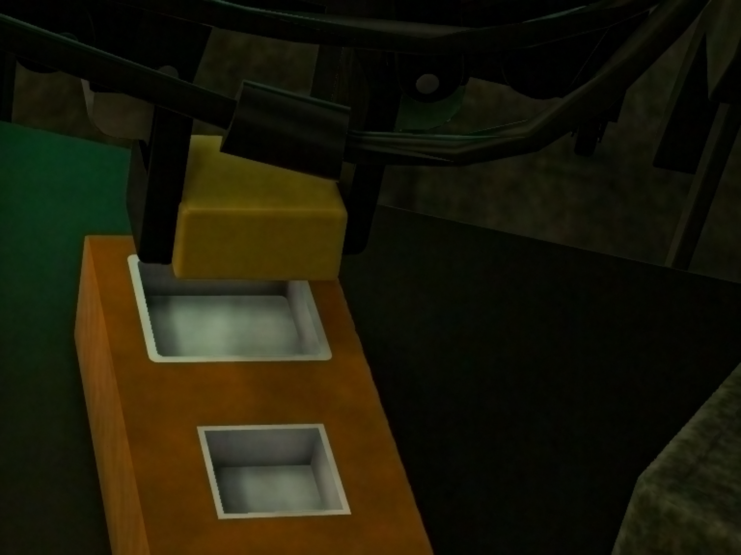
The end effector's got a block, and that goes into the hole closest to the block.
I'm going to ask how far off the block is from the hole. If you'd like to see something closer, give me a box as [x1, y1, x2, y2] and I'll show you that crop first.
[110, 160, 430, 480]
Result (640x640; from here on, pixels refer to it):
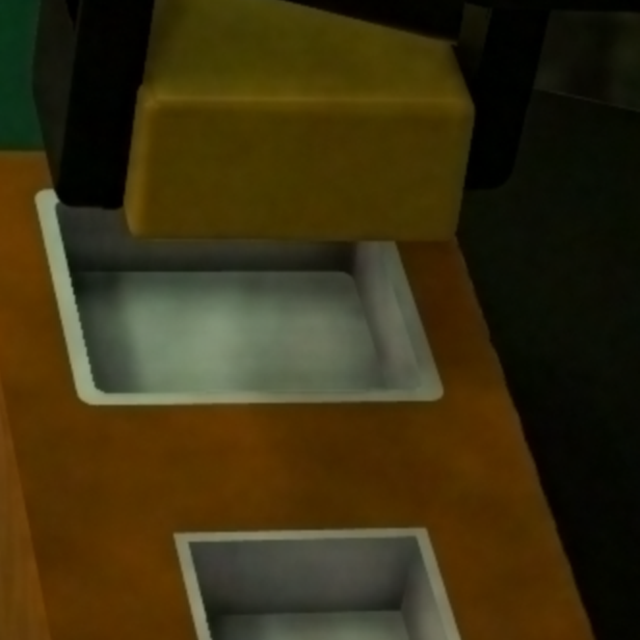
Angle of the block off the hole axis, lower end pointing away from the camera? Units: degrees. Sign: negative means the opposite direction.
-4
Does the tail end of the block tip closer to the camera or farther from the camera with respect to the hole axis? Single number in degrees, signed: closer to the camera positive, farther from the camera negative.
-4
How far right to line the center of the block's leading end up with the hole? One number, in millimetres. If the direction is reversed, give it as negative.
-1.3
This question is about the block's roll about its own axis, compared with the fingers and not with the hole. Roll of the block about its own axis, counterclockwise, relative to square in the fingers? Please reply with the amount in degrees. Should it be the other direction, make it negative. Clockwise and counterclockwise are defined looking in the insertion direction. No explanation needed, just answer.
-1
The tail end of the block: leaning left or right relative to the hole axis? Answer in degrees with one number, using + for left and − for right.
2
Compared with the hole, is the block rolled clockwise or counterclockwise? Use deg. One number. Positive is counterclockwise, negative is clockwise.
-2
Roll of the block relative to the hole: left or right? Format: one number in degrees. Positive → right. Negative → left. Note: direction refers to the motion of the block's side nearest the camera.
-2
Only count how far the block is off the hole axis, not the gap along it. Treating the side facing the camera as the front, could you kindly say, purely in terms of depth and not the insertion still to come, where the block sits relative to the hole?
In front of it
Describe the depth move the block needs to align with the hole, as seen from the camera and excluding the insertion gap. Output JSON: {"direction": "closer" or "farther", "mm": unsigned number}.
{"direction": "farther", "mm": 1.3}
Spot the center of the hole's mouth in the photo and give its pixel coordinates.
[235, 292]
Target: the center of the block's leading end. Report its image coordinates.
[270, 163]
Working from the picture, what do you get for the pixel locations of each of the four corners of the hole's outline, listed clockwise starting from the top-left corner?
[52, 199], [364, 200], [425, 389], [95, 393]
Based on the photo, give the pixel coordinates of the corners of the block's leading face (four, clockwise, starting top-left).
[92, 81], [401, 86], [457, 248], [129, 246]
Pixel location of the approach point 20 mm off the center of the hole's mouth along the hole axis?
[262, 134]
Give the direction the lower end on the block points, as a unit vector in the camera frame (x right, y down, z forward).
[-0.14, 0.83, 0.53]
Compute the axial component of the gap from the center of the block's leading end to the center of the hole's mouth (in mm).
17.7 mm
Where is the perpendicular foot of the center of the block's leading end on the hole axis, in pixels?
[259, 153]
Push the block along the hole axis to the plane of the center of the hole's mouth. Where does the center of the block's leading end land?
[247, 302]
